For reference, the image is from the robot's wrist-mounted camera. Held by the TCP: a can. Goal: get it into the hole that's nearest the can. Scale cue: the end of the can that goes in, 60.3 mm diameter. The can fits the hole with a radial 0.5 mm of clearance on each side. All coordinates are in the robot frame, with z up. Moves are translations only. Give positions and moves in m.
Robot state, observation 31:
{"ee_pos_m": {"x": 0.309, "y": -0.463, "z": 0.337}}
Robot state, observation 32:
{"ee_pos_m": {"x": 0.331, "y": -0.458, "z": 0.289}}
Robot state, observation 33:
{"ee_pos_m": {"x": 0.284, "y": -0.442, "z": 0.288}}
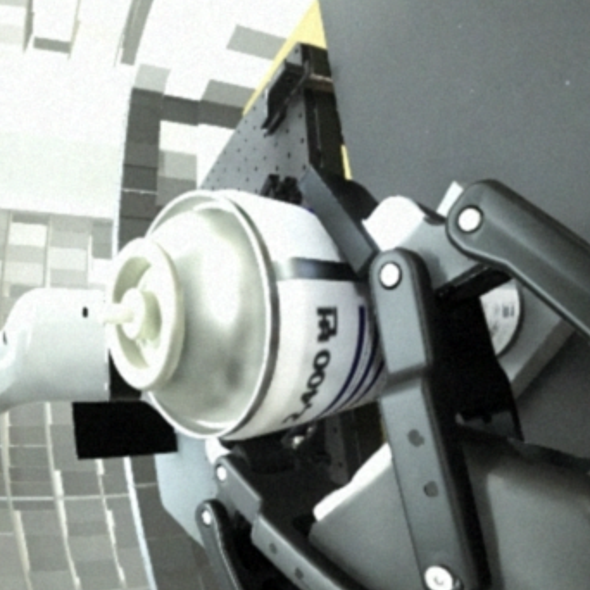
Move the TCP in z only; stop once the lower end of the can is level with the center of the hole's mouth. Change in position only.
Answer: {"x": 0.000, "y": 0.000, "z": -0.010}

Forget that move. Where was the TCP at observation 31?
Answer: {"x": 0.309, "y": -0.463, "z": 0.337}
